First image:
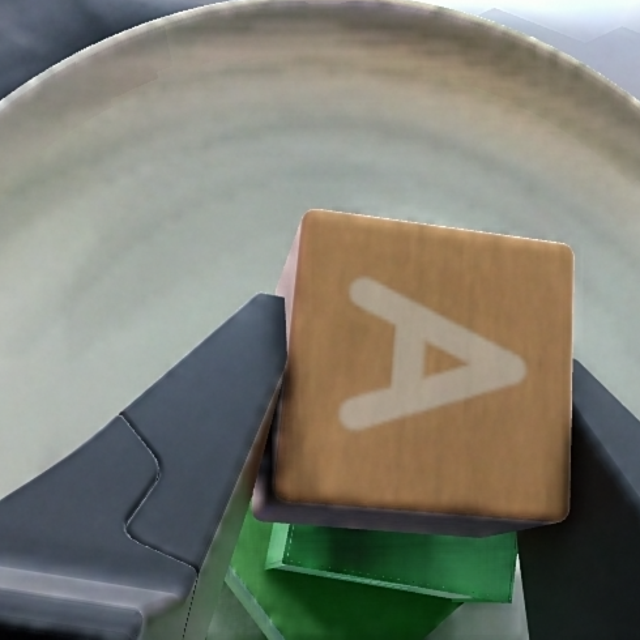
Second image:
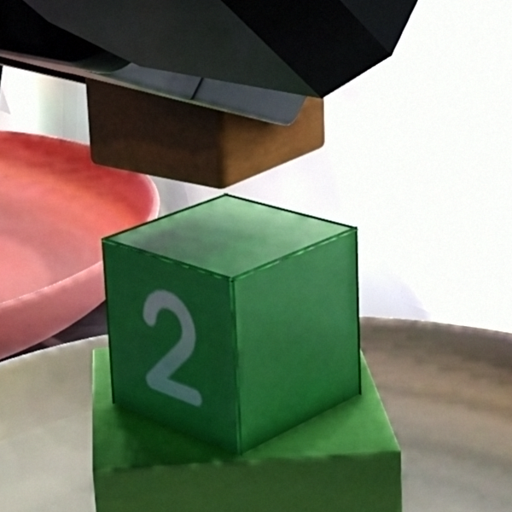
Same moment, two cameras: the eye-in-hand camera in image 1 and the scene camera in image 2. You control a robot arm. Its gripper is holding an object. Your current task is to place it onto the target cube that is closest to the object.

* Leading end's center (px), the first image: [380, 410]
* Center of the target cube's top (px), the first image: [417, 465]
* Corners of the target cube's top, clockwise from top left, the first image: [326, 330], [541, 376], [512, 604], [279, 564]
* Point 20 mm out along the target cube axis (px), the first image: [455, 445]
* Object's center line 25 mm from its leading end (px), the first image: [427, 369]
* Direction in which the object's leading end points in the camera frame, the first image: [-0.25, 0.29, 0.92]
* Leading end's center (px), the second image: [208, 157]
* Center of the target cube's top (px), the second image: [228, 234]
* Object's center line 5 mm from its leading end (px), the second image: [207, 128]
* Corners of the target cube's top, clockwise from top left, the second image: [97, 240], [225, 194], [361, 228], [231, 281]
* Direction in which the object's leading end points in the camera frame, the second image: [0.06, 0.95, 0.31]
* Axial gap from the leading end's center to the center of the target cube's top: 0.0111 m
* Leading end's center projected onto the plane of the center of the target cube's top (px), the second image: [211, 218]
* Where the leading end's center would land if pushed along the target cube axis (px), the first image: [365, 423]

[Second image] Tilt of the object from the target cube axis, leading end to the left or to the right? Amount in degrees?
0 deg

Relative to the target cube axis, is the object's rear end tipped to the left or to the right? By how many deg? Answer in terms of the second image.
0 deg

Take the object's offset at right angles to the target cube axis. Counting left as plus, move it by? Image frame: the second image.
-2.8 mm

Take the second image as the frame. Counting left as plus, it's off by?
2.8 mm

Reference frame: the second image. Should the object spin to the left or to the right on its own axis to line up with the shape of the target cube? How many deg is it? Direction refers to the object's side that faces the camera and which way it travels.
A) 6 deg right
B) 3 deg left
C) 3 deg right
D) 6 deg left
D

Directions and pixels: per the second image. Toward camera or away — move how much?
8.5 mm toward the camera.

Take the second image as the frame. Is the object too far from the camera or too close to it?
Too far from the camera, by 8.5 mm.

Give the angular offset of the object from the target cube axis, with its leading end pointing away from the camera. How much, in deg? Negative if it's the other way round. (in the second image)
0

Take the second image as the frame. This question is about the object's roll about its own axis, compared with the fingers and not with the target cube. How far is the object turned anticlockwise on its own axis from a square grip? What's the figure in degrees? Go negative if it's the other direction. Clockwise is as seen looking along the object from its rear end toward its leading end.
5

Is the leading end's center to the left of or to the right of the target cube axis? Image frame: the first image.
Left
